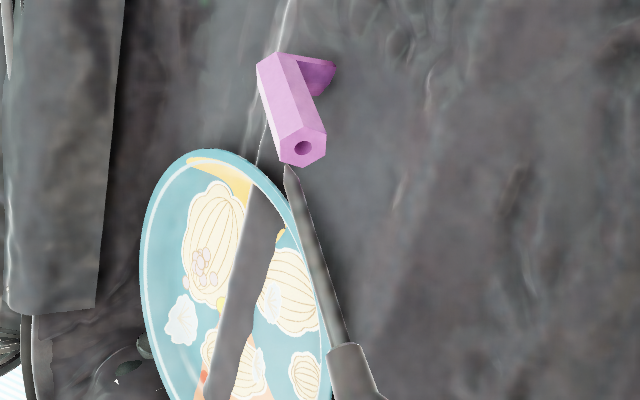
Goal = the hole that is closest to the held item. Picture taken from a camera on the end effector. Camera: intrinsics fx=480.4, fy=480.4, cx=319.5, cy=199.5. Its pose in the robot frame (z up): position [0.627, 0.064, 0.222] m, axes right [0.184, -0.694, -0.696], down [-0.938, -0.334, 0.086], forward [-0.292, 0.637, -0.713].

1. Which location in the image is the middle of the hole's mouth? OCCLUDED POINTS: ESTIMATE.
[303, 148]

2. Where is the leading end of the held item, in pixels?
[286, 165]

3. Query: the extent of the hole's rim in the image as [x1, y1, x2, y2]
[294, 140, 312, 155]

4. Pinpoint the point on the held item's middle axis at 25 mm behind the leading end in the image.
[304, 224]

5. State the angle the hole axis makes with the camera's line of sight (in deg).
42°

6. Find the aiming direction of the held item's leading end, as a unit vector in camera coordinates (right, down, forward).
[-0.26, -0.76, 0.60]

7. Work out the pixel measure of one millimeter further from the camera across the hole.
2.2

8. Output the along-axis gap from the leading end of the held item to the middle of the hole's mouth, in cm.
0.3 cm

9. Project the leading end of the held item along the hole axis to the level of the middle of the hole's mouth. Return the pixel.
[284, 159]

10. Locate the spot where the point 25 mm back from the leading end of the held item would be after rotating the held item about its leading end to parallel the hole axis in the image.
[303, 220]

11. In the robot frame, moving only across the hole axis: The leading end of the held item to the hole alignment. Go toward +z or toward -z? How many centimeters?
-z, 0.4 cm

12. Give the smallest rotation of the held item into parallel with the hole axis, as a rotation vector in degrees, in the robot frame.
[-2, 3, 3]

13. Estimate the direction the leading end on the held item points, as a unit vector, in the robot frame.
[0.49, 0.82, -0.31]

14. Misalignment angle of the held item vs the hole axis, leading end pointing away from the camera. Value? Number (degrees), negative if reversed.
-5

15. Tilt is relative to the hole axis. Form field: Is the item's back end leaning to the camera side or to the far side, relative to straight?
The back end leans 5° to the far side.

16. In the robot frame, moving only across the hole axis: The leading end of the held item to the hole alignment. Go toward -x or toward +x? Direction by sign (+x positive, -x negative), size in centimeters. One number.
0.5

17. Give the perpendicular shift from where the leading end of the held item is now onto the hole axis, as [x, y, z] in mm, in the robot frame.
[5.1, -4.2, -3.7]

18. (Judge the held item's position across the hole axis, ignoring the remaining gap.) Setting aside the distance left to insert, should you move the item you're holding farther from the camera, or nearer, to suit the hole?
Nearer

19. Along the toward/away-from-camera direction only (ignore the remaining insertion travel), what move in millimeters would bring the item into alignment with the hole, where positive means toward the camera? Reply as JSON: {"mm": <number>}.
{"mm": 2}
